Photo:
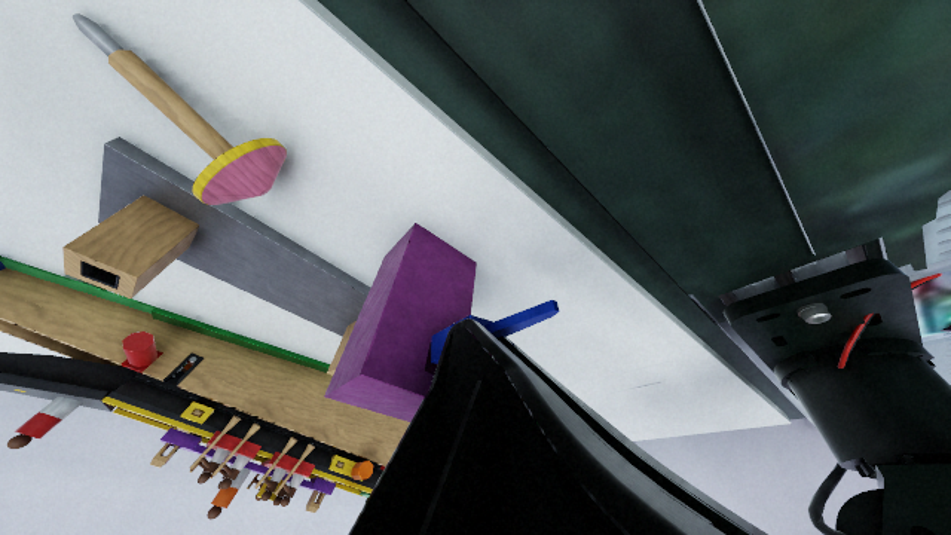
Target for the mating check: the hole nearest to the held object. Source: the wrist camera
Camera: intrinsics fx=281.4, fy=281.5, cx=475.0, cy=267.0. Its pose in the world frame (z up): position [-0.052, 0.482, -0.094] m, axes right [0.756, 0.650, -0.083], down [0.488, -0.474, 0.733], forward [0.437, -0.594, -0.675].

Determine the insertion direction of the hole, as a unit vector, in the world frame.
[0.00, -1.00, 0.00]

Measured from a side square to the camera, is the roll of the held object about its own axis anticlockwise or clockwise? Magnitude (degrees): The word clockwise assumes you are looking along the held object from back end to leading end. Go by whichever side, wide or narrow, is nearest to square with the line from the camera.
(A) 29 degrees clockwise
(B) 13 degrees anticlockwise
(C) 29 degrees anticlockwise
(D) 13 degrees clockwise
A

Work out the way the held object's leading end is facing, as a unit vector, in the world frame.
[-0.01, -1.00, -0.02]

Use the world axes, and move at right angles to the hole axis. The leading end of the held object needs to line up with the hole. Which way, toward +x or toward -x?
+x

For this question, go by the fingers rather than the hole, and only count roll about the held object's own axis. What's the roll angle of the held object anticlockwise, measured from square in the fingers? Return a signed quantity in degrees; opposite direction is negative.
11

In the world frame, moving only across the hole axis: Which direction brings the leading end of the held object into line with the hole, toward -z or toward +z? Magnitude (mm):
+z, 2.6 mm

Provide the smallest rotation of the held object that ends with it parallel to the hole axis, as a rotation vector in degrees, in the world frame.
[-1, 0, 0]

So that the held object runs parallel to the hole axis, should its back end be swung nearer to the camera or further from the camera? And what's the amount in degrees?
0 degrees

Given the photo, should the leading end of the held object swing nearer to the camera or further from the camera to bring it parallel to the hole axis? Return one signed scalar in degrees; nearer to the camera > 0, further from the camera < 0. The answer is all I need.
0
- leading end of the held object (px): (444, 351)
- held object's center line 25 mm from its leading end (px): (481, 334)
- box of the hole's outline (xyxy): [424, 340, 458, 382]
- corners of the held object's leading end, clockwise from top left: (431, 335), (456, 341), (456, 367), (430, 362)
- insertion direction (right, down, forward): [-0.65, 0.47, 0.59]
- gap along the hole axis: 3.9 mm
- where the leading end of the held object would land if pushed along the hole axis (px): (439, 354)
